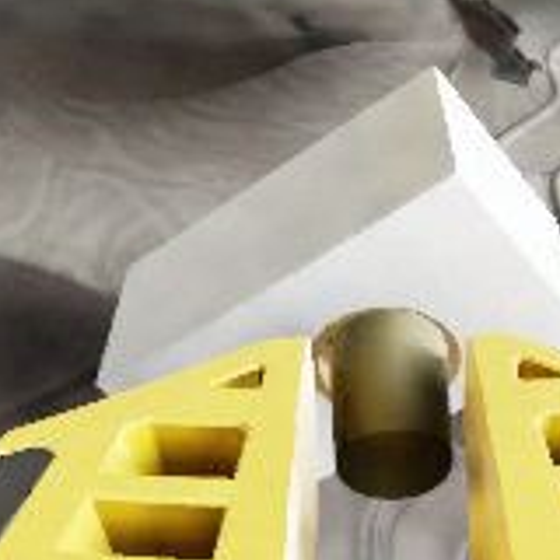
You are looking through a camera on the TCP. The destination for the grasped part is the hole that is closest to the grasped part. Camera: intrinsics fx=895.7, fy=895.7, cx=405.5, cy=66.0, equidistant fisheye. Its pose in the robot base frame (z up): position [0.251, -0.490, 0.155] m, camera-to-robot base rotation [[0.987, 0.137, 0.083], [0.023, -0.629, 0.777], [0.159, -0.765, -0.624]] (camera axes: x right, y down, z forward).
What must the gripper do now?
Shift the grasped part 6.4 mm further from the camera. Then guide it straight in.
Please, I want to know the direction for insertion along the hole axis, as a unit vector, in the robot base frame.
[-0.05, 0.97, -0.24]
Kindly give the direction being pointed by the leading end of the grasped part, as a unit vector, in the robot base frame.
[-0.04, 0.97, -0.24]
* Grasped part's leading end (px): (387, 350)
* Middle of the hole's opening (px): (384, 364)
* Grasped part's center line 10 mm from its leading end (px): (390, 412)
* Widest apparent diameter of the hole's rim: 129 px
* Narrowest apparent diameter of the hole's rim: 90 px
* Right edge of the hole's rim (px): (449, 359)
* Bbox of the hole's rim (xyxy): [319, 316, 448, 407]
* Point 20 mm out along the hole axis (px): (393, 488)
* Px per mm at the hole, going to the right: 7.9
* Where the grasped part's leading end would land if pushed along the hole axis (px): (385, 327)
